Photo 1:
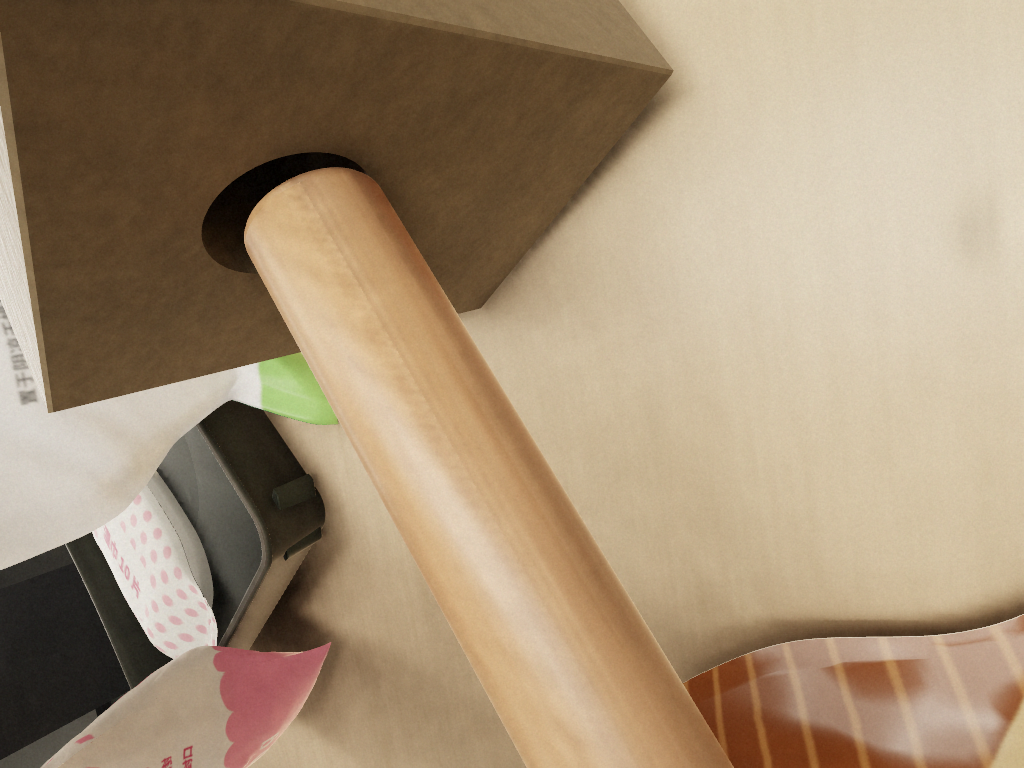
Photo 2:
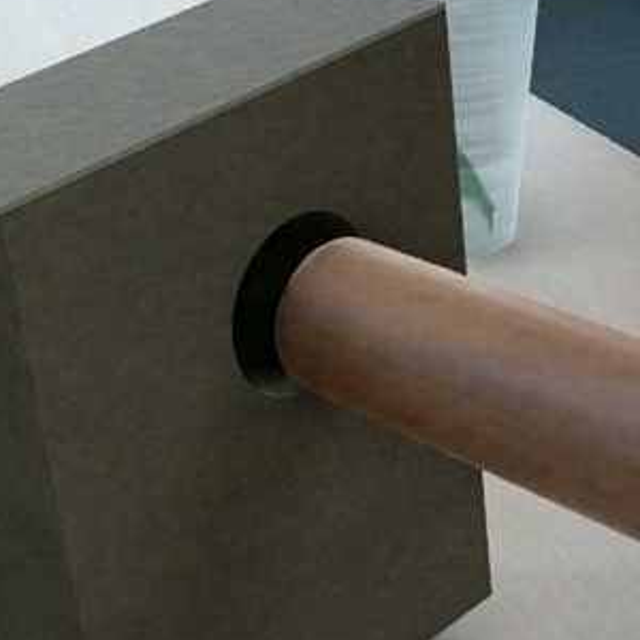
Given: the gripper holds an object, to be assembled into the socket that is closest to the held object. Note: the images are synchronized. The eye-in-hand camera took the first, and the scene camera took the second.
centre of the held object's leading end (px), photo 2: x=326, y=310
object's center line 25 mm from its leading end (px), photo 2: x=448, y=360
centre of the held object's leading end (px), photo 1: x=312, y=214
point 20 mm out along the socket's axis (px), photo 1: x=345, y=311
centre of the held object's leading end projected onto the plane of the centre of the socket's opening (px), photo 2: x=318, y=307
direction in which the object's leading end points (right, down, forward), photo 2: [-0.61, -0.24, 0.75]
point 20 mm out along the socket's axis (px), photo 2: x=399, y=341
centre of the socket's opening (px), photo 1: x=293, y=218
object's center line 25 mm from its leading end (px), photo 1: x=381, y=334
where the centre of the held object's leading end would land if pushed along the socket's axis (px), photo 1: x=307, y=205

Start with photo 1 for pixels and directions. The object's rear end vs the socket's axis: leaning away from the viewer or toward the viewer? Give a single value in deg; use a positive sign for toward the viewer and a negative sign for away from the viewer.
-1.2
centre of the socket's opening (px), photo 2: x=303, y=304

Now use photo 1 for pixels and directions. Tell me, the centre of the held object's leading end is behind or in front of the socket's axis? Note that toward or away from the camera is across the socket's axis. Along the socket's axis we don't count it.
in front
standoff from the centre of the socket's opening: 1.9 mm

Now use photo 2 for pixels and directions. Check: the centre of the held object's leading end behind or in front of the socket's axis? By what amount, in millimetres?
3.5 mm behind

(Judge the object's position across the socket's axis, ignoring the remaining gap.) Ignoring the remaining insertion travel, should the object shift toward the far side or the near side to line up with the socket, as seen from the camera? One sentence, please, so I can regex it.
It should shift toward the near side.
